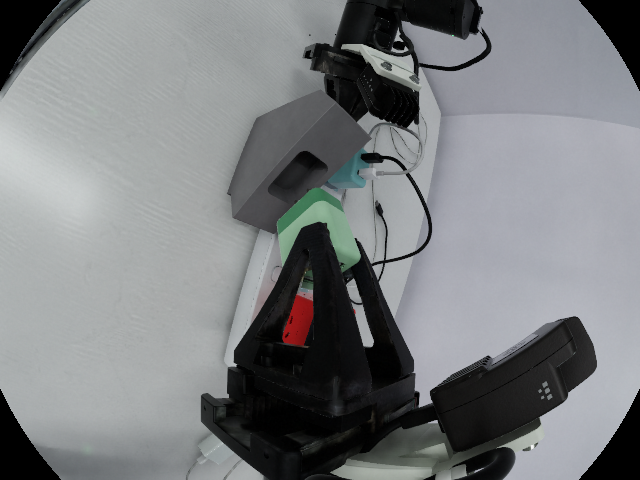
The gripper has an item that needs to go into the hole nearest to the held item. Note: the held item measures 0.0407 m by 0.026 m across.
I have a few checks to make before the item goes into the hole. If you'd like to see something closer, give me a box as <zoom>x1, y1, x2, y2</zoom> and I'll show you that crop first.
<zoom>220, 120, 360, 260</zoom>
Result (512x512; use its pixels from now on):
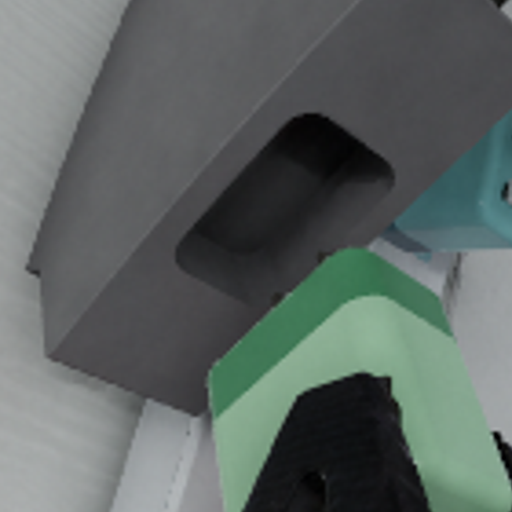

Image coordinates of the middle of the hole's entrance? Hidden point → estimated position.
(284, 216)

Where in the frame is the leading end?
(306, 278)

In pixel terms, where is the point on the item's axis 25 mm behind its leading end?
(330, 374)

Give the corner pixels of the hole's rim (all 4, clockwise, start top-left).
(306, 101), (406, 175), (267, 315), (162, 261)

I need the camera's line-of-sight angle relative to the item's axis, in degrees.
42°

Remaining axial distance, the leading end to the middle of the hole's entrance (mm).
20.7 mm

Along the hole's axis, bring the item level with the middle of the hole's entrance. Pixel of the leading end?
(281, 217)

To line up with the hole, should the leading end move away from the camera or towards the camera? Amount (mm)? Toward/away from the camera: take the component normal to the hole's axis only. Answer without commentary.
away, 0.2 mm

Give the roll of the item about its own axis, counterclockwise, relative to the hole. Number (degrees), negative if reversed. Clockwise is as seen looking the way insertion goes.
1
